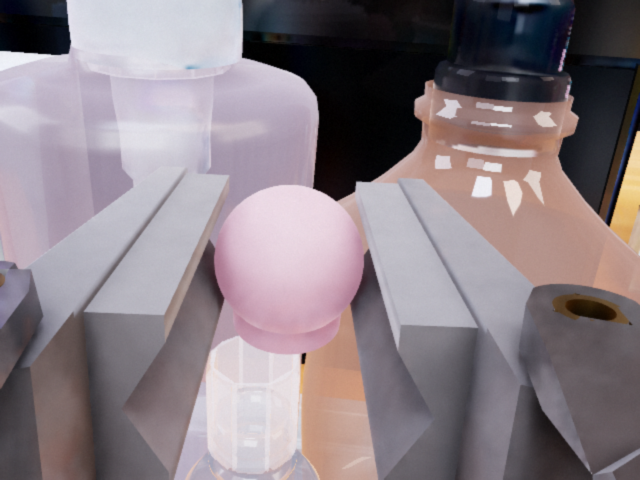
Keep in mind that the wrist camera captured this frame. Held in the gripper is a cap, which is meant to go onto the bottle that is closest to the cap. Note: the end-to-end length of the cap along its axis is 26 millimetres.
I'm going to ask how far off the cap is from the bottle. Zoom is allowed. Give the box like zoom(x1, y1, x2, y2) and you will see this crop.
zoom(60, 120, 380, 440)
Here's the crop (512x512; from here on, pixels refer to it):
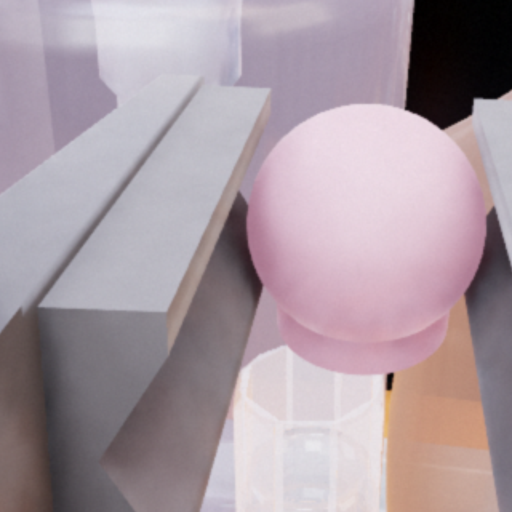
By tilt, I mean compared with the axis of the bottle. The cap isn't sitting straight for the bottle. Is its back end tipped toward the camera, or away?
Toward
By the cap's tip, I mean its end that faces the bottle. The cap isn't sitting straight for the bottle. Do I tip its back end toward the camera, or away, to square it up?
Away
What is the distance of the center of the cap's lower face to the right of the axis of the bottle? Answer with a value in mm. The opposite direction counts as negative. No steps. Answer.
5.8
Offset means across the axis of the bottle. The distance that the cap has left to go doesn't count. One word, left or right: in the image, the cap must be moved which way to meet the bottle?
left
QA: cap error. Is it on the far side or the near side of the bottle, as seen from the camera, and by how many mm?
Near side, 2.9 mm
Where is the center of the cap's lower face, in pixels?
(362, 320)
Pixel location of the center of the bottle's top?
(311, 381)
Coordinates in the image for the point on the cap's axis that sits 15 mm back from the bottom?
(368, 207)
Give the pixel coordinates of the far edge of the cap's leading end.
(362, 270)
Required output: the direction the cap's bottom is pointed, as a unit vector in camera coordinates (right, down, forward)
[-0.06, 0.86, 0.51]
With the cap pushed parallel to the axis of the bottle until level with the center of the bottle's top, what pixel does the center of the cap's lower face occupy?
(359, 396)
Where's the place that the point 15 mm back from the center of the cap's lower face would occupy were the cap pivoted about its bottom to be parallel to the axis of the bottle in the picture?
(367, 201)
